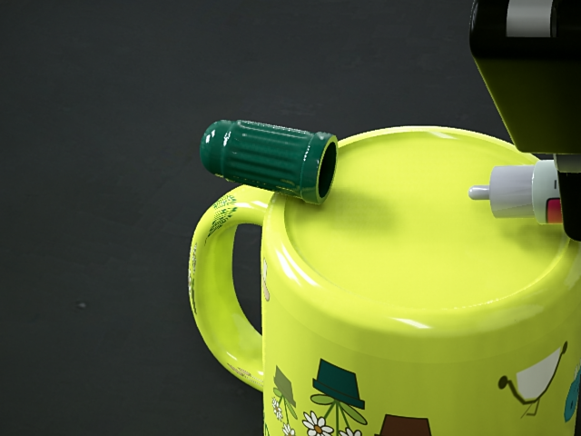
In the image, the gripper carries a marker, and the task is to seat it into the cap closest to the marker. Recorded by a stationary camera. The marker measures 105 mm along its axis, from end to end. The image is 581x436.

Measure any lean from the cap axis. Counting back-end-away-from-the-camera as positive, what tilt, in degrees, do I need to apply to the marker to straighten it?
6 degrees
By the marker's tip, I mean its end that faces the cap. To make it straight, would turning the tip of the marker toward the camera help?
Yes
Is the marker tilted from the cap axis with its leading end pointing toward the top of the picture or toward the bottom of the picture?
down
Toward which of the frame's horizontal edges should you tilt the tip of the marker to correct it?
Toward the top edge
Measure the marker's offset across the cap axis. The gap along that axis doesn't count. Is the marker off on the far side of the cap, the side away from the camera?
Yes
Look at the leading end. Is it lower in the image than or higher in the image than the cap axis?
higher
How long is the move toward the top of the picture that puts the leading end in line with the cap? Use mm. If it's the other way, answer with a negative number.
-1.4
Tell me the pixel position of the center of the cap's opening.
[327, 169]
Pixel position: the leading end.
[468, 193]
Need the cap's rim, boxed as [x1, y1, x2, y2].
[318, 141, 336, 197]
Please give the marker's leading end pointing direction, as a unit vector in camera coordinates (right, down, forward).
[-0.93, 0.02, 0.36]
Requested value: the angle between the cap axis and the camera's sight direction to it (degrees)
76°
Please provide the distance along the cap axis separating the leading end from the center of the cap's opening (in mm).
36.6 mm
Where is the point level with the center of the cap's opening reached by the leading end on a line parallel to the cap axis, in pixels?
[332, 165]
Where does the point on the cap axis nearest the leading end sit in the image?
[463, 198]
